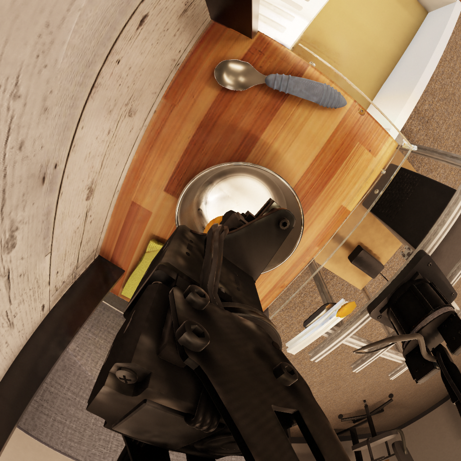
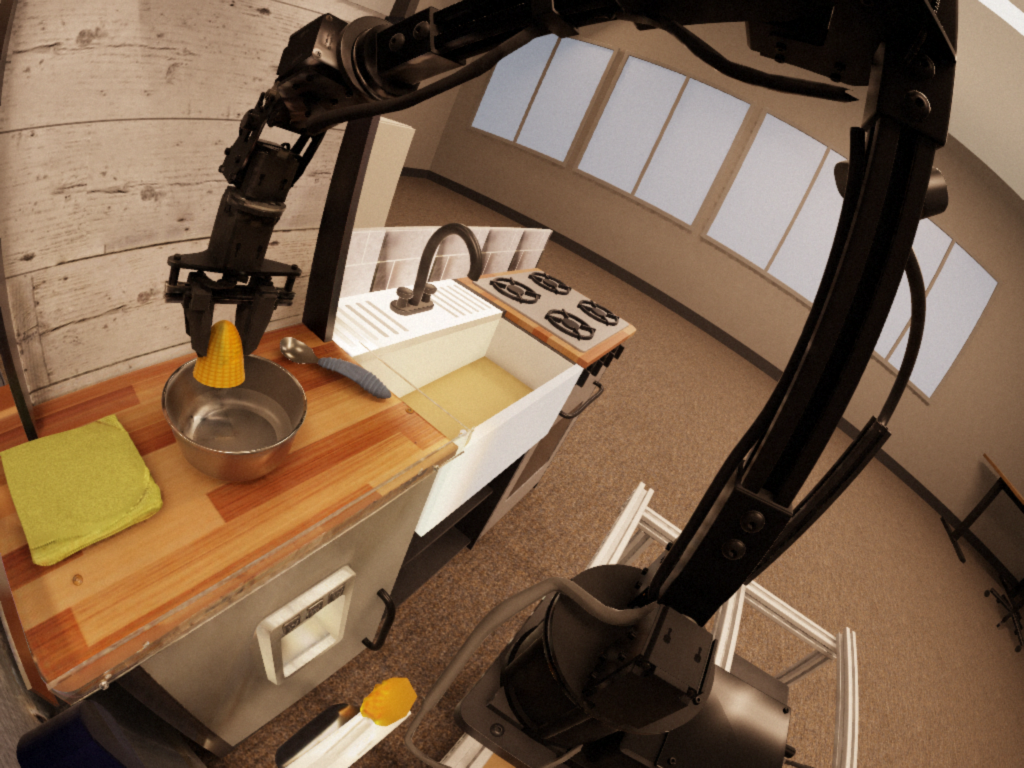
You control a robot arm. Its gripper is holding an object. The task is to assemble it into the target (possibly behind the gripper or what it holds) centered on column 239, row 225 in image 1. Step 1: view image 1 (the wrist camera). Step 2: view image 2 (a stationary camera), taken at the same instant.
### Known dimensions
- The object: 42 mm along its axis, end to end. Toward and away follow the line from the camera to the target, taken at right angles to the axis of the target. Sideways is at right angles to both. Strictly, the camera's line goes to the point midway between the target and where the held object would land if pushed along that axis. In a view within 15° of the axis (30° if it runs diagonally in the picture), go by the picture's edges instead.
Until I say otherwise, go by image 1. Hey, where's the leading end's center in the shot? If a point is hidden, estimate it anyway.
(226,239)
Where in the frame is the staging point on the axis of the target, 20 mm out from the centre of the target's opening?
(239,235)
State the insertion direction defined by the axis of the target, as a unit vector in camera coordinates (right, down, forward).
[0.04, -0.43, 0.90]
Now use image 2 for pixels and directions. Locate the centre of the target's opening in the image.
(233,395)
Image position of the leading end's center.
(218,374)
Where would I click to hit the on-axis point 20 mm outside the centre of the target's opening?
(234,374)
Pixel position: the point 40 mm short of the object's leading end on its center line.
(225,323)
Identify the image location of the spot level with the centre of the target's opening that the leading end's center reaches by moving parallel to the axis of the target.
(219,393)
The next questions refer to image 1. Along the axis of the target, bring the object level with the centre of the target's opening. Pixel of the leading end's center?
(227,230)
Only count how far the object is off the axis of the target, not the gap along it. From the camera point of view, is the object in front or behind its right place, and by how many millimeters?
Behind, 5 mm
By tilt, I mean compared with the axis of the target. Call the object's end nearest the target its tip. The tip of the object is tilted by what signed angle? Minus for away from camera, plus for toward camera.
-12°
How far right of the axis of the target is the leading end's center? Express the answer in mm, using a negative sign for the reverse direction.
-11
